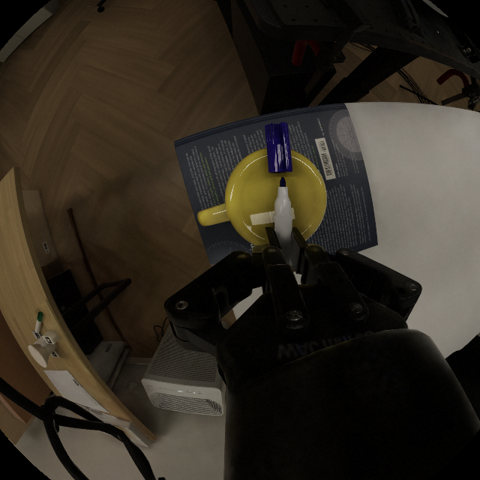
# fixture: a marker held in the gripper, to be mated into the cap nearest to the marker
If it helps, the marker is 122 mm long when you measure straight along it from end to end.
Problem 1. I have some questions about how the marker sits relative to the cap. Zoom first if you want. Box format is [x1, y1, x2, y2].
[250, 120, 350, 220]
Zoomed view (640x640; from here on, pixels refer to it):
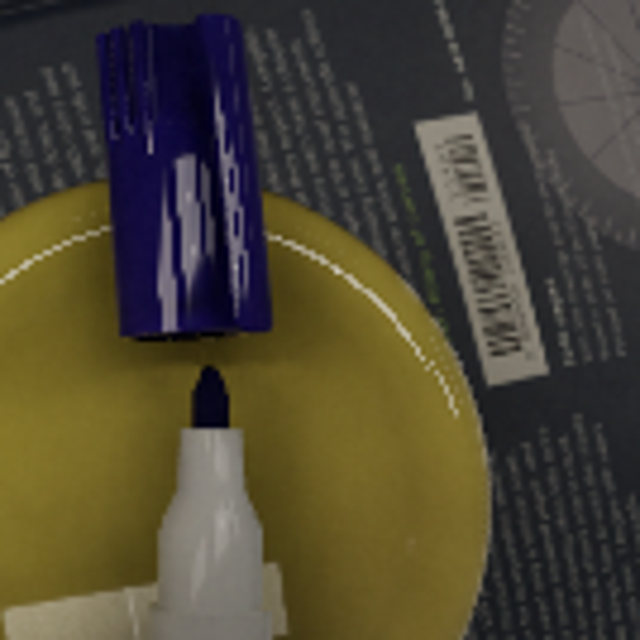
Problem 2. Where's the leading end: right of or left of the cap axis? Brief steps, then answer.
Leading end at (210, 365), cap at (184, 336)
Gap along the axis ≈ 3.7 mm
Pushed straight in, it lands at (208, 333)
Its miss has a component of 24.2 px right
Scale that way ≈ 8.42 px/mm
Offset = 24.2 / 8.42 = 2.9 mm
Answer: Right
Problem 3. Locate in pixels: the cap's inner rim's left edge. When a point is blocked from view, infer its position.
(129, 339)
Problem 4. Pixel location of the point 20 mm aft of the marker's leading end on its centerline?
(210, 535)
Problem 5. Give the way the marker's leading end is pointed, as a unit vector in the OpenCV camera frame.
[-0.02, -0.97, -0.25]
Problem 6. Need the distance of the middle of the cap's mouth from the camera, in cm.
16.3 cm
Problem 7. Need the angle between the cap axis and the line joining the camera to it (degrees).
86
